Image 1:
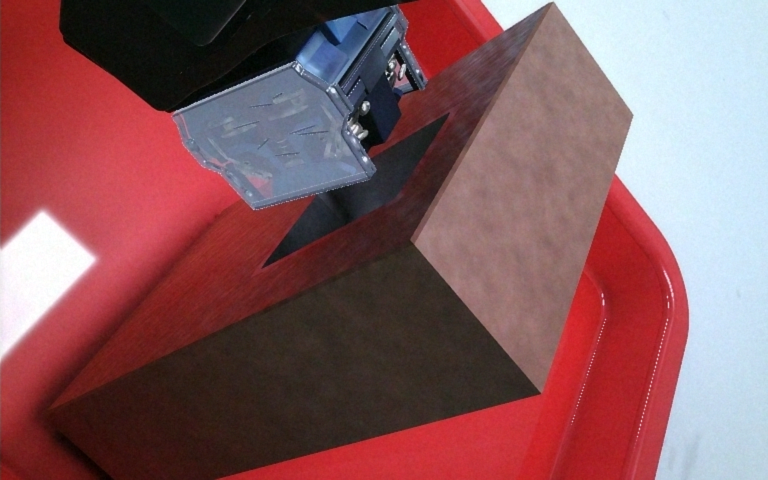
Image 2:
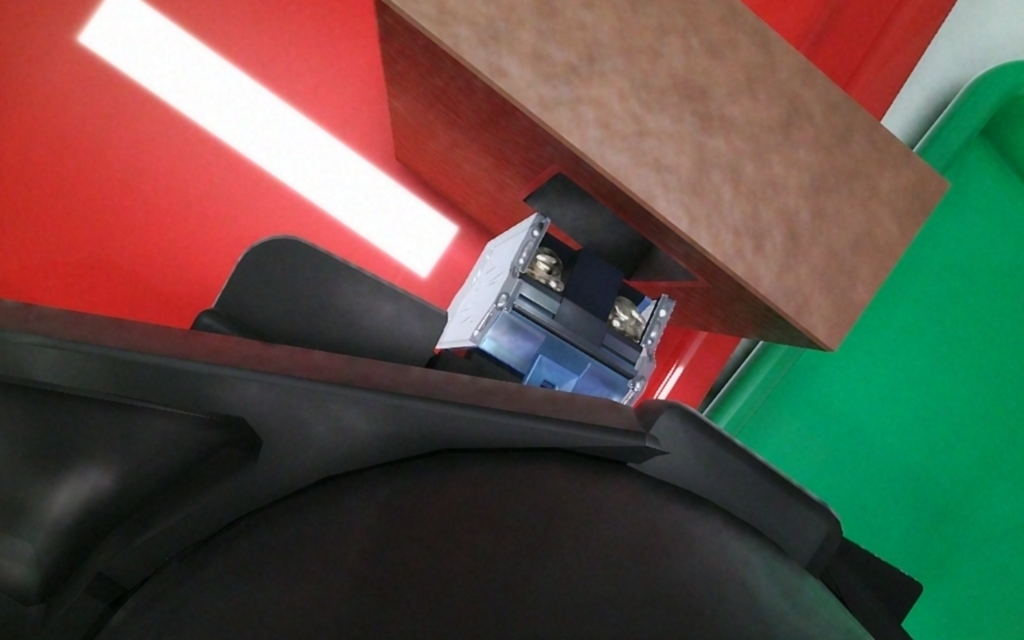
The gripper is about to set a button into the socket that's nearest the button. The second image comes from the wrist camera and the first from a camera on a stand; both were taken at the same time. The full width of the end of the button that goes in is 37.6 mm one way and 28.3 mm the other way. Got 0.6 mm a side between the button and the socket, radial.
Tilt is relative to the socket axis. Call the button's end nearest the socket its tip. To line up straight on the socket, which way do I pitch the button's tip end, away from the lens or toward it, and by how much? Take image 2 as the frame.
Toward the lens, 9°
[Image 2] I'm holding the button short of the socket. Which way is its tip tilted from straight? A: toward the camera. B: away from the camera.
B
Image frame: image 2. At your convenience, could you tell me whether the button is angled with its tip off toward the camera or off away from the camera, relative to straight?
Away
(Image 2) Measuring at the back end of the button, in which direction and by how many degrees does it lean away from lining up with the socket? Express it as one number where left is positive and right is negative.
-8°
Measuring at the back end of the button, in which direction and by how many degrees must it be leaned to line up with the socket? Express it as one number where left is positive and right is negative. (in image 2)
+8°
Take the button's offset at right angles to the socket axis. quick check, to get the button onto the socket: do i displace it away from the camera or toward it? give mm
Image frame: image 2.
away from the camera, 4.1 mm
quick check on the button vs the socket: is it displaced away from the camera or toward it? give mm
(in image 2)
toward the camera, 4.1 mm
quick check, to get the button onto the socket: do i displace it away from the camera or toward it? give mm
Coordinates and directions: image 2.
away from the camera, 4.1 mm
